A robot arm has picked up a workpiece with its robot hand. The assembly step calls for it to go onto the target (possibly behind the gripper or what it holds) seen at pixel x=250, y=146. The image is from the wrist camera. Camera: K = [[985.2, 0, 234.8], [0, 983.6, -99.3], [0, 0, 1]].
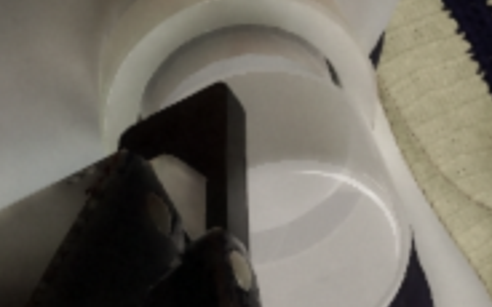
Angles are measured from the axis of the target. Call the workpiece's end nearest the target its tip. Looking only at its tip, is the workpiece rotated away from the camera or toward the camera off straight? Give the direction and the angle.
Toward the camera, 3°

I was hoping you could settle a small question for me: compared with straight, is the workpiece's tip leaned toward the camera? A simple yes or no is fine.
Yes
